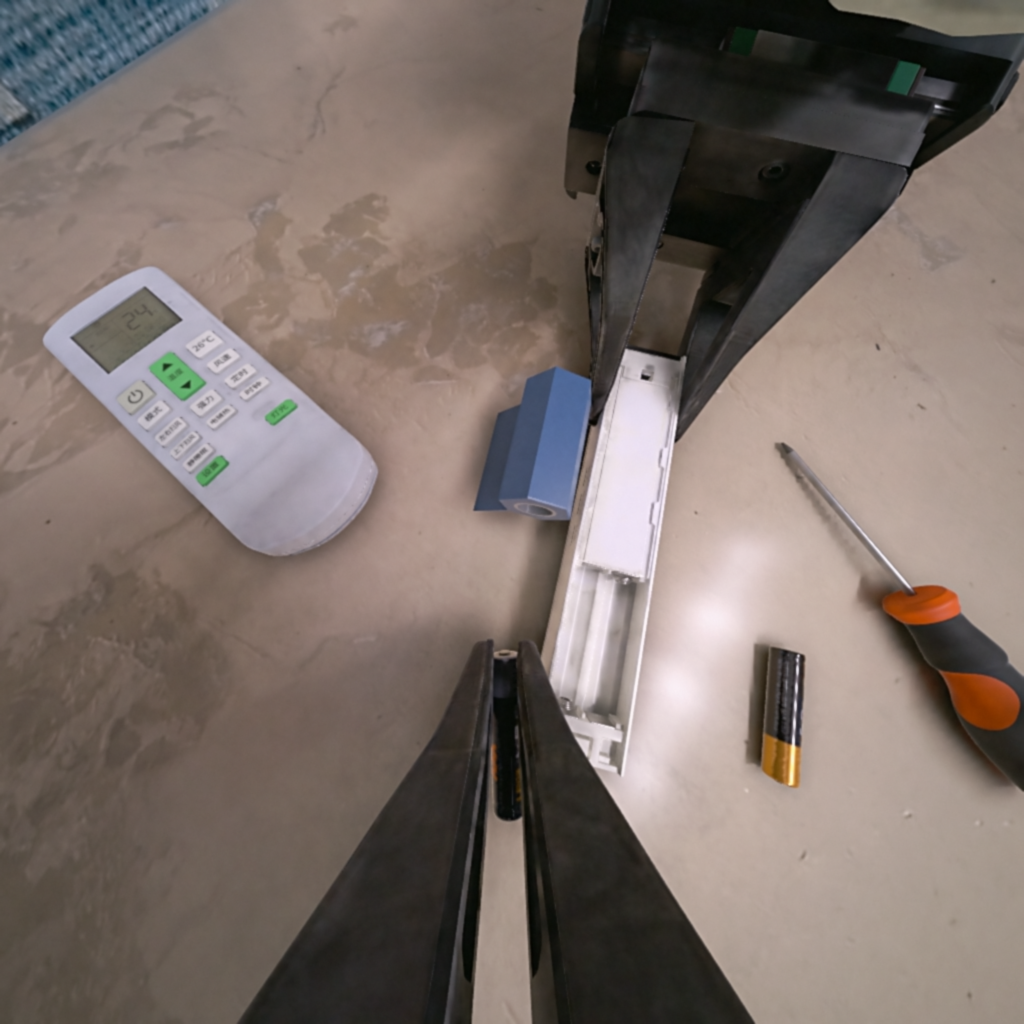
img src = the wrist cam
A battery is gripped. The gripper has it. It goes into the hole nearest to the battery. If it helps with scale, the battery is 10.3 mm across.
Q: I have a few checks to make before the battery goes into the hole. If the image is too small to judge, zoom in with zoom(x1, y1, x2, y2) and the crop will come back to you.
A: zoom(270, 390, 710, 830)
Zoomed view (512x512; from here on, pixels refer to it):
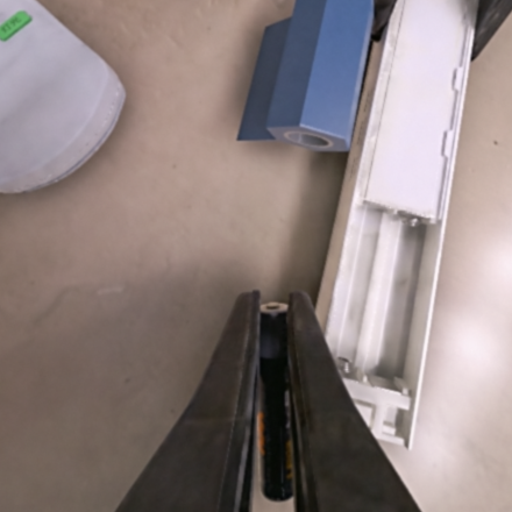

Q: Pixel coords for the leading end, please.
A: (272, 303)

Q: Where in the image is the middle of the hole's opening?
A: (308, 139)

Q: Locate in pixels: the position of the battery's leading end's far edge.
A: (273, 299)

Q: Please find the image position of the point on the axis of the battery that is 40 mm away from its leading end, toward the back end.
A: (278, 469)

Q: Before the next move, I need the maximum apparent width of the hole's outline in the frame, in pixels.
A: 42 px

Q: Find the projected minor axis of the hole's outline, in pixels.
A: 10 px

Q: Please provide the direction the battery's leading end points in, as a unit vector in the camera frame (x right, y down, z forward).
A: [-0.04, -0.98, 0.20]

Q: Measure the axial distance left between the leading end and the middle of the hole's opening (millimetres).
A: 47.2 mm

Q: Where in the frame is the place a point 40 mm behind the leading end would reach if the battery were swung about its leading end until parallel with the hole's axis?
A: (238, 468)

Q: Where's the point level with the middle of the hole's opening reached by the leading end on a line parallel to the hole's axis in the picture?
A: (306, 143)

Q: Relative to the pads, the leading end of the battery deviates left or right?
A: Left

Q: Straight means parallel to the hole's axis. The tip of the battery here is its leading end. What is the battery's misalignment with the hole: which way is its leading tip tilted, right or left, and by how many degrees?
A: Left, 15 degrees

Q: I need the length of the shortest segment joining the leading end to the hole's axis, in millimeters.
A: 4.9 mm

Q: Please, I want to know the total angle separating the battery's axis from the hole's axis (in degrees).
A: 15 degrees
